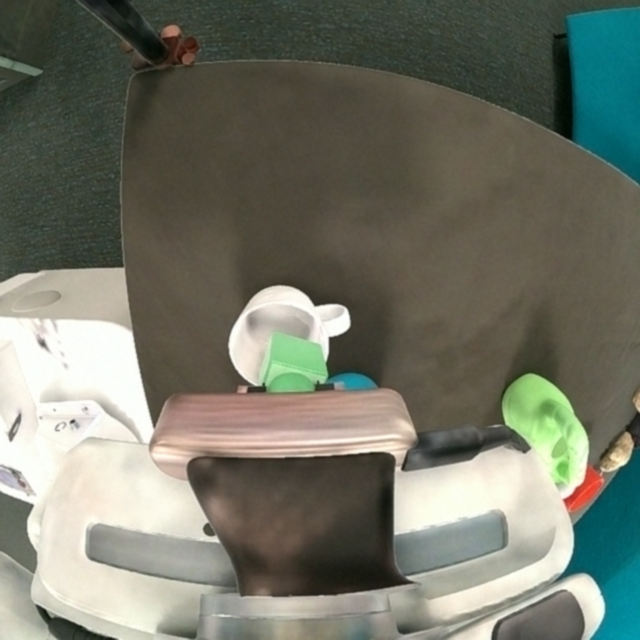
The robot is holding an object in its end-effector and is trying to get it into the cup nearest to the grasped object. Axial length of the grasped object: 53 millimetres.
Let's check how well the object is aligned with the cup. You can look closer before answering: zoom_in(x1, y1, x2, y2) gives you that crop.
zoom_in(210, 250, 410, 450)
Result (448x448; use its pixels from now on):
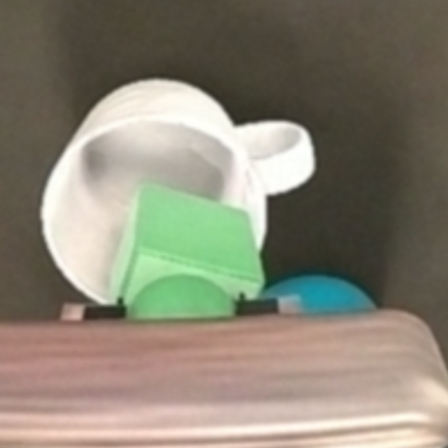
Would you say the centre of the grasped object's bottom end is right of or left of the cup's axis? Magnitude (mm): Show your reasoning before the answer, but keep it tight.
Leading end at x=179, y=243, cup at x=155, y=222
Gap along the axis ≈ 0.8 mm
Pushed straight in, it lands at x=179, y=242
Its miss has a component of 24.0 px right
Scale that way ≈ 3.6 px/mm
Offset = 24.0 / 3.6 = 6.7 mm
Answer: 6.7 mm right
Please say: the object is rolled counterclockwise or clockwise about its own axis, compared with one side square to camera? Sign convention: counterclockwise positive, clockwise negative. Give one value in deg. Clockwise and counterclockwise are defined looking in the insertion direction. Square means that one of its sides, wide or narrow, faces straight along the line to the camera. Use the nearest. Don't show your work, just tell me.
-19
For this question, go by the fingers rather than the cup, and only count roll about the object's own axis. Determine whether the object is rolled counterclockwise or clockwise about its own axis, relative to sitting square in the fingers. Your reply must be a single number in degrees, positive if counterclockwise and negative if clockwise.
-20
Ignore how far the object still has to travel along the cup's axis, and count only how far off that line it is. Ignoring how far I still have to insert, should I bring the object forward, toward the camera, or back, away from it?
I should bring it forward.
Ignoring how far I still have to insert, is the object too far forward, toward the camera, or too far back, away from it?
It's too far back.
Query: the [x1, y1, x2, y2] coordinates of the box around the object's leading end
[110, 179, 251, 301]
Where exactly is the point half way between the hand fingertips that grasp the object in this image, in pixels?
x=182, y=318
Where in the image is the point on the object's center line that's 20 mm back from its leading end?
x=180, y=283
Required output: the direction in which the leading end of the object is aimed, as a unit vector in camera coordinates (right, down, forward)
[-0.10, -0.40, 0.91]
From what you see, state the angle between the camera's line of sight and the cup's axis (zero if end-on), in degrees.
28
